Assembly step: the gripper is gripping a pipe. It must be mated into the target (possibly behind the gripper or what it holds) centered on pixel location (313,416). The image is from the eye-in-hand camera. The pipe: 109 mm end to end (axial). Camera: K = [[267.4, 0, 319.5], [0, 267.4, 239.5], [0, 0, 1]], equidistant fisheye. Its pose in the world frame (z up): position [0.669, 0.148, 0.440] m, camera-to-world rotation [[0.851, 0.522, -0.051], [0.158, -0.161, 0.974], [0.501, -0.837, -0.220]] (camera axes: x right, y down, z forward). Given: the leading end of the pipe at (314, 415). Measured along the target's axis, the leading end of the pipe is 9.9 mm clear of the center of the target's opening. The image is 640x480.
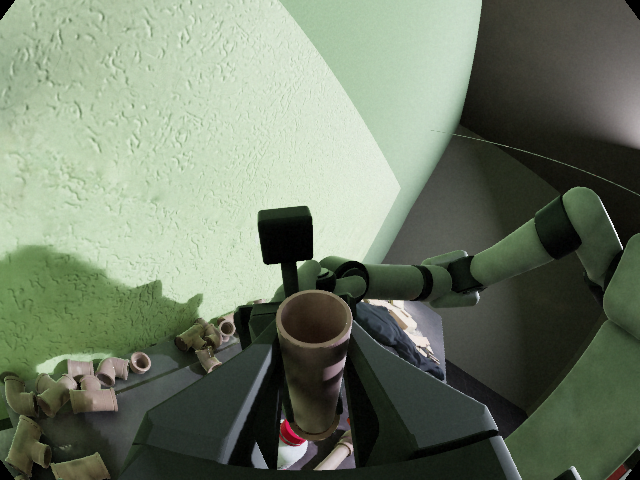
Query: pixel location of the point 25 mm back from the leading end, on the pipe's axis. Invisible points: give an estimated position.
(314, 403)

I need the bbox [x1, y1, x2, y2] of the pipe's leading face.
[294, 398, 334, 433]

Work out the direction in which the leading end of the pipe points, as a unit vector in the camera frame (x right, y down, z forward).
[-0.01, 0.82, 0.57]

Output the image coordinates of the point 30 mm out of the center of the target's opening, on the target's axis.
(313, 405)

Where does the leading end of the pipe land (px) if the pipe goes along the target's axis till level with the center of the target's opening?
(314, 418)

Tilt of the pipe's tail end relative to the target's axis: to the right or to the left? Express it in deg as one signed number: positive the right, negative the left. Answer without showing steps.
0

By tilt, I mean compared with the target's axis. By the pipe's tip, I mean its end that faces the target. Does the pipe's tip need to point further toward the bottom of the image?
No

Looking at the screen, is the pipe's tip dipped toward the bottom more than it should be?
Yes

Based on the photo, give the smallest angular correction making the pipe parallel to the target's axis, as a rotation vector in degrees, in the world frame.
[4, 0, 2]

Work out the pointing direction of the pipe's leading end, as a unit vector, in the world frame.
[0.39, 0.42, -0.82]

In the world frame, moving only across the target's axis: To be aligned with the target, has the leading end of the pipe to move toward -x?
Yes
